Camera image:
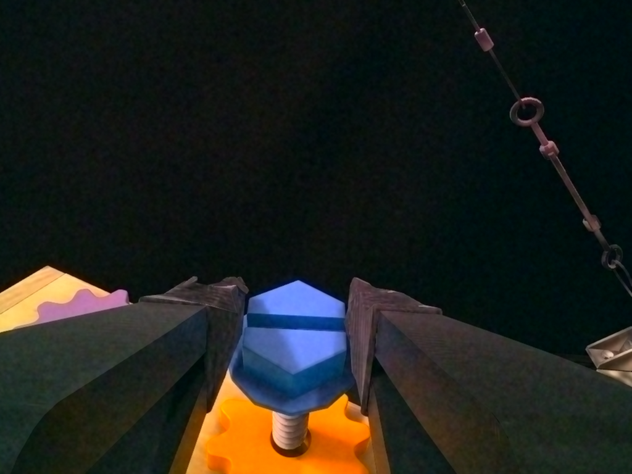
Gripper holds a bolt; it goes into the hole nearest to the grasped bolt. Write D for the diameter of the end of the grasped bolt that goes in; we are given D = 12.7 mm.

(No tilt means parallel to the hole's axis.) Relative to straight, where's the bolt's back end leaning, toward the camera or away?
It's leaning toward the camera.

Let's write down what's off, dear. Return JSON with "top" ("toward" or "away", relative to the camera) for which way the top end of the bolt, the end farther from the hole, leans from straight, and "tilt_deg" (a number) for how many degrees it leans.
{"top": "toward", "tilt_deg": 10}

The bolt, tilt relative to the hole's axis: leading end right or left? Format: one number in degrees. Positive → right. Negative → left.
1

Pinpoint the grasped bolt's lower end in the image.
[290, 431]

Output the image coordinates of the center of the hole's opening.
[291, 437]

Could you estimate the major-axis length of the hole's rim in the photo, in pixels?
41

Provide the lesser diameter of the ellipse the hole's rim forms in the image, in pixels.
37

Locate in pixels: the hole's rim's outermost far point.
[293, 419]

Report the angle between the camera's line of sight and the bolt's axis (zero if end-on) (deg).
24

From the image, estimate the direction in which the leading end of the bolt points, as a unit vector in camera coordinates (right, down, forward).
[-0.06, 0.73, 0.68]

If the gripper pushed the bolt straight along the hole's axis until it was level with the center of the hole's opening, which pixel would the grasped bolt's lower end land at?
[289, 438]
